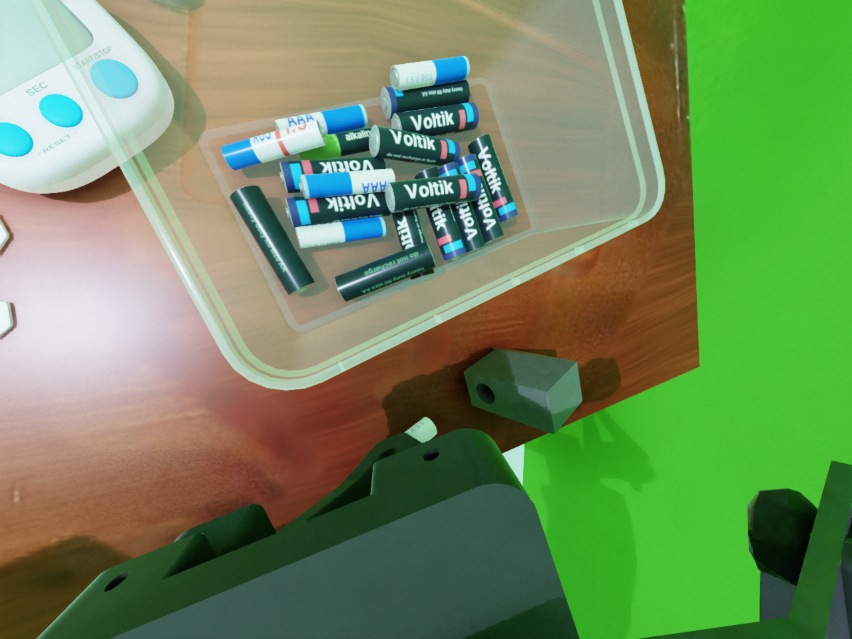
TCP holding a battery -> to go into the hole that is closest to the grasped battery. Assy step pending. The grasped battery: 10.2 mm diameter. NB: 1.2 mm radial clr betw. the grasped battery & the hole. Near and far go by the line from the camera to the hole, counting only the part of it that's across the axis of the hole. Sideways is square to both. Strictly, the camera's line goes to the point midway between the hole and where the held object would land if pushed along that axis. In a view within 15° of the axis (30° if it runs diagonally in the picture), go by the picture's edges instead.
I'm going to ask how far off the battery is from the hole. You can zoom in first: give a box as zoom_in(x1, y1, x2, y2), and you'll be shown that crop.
zoom_in(390, 330, 520, 460)
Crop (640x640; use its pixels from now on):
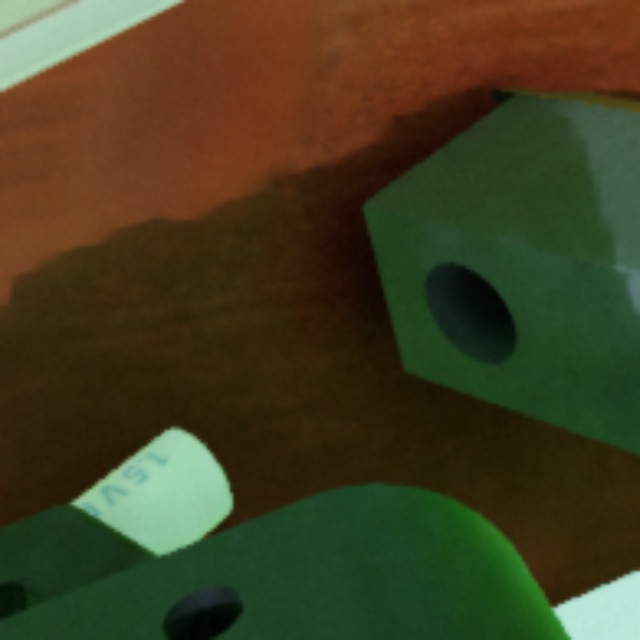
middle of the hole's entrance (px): (469, 313)
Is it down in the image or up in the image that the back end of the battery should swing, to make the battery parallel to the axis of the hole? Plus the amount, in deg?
0 degrees
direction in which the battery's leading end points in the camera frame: [0.73, -0.37, 0.58]
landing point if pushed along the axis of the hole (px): (418, 296)
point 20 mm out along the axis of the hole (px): (352, 411)
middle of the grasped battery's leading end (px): (200, 470)
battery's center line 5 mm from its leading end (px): (164, 498)
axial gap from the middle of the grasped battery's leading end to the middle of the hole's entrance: 35 mm
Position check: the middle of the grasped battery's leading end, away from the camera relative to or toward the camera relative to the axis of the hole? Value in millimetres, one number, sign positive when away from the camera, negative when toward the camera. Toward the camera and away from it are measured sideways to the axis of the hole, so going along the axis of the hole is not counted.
6
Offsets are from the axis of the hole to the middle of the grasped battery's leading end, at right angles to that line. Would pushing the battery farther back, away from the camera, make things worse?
Yes
